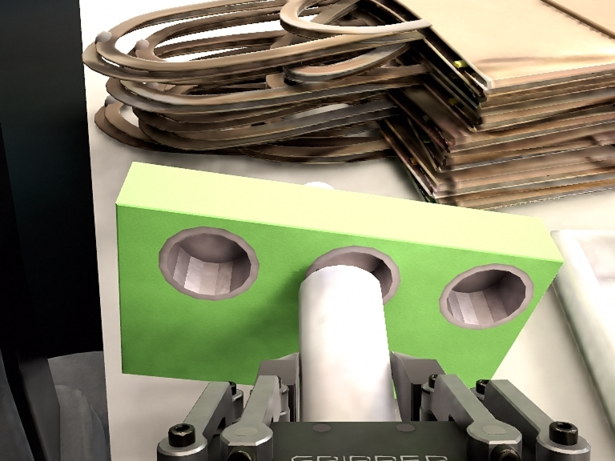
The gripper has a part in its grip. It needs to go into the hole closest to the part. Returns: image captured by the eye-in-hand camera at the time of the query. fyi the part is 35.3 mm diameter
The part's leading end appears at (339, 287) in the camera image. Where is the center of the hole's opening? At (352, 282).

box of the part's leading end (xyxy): [299, 263, 378, 308]
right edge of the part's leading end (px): (378, 284)
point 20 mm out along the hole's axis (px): (355, 315)
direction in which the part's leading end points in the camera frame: [-0.02, -0.76, 0.65]
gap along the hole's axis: 7.4 mm
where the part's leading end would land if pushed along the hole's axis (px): (338, 275)
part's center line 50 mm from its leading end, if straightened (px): (348, 382)
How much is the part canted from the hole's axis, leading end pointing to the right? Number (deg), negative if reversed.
1
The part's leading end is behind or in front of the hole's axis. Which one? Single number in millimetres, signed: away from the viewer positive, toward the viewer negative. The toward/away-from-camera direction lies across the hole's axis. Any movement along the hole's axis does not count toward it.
-5.2
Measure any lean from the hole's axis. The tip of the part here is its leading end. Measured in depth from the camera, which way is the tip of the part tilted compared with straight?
Toward the camera
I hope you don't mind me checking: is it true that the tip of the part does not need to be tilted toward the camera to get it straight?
Yes
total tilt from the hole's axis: 10°
